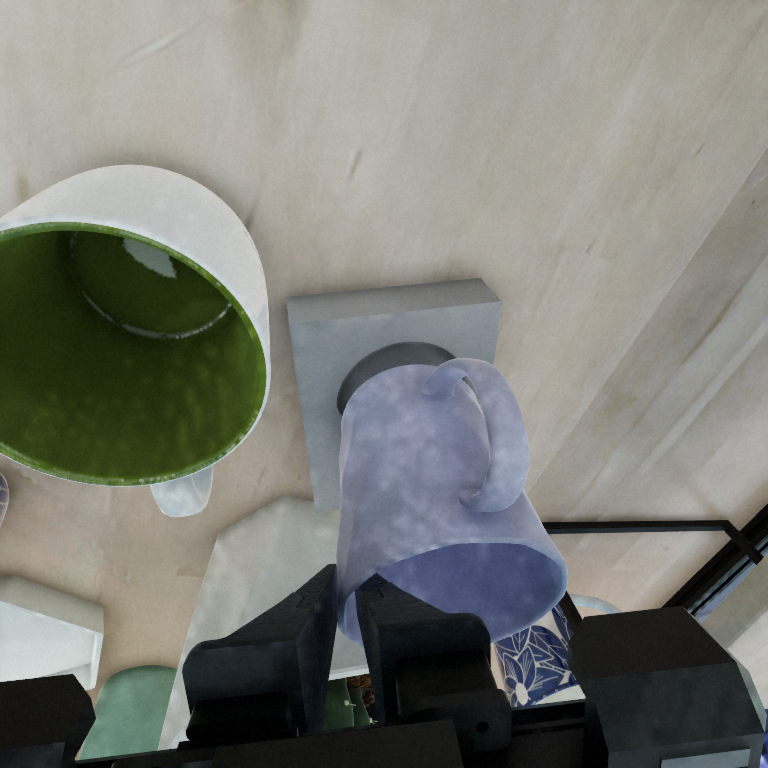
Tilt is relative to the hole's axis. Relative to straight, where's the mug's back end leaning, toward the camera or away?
It's leaning away from the camera.
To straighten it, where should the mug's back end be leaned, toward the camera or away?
It should be leaned toward the camera.
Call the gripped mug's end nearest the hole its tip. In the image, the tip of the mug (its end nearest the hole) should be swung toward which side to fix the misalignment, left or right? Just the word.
left
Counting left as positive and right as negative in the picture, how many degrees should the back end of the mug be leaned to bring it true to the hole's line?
-6°
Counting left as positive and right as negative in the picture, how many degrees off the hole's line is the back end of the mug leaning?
6°
